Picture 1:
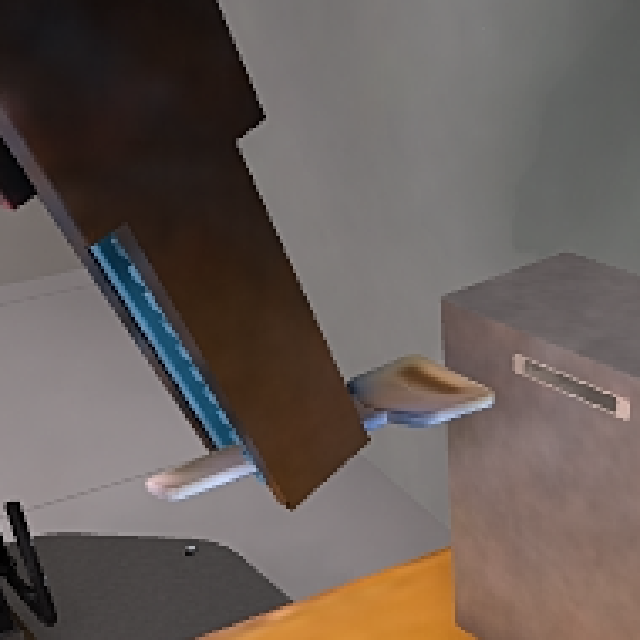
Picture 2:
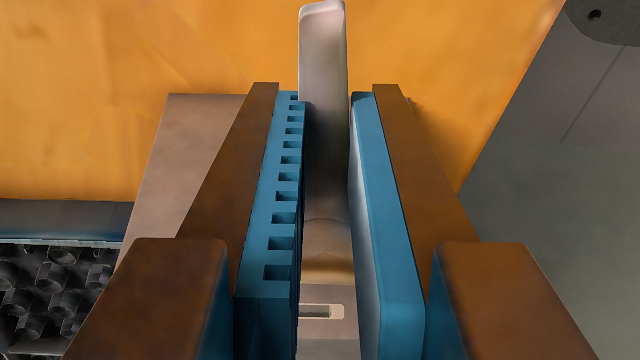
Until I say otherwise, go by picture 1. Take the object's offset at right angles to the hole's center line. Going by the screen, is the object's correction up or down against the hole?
The correction is down on the screen.

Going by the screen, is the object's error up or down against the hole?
The error is up on the screen.

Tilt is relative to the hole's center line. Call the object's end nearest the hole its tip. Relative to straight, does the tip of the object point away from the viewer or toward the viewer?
away

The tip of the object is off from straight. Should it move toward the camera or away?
toward

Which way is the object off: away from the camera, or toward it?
away

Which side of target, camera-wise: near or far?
Far.

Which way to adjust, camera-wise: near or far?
Near.
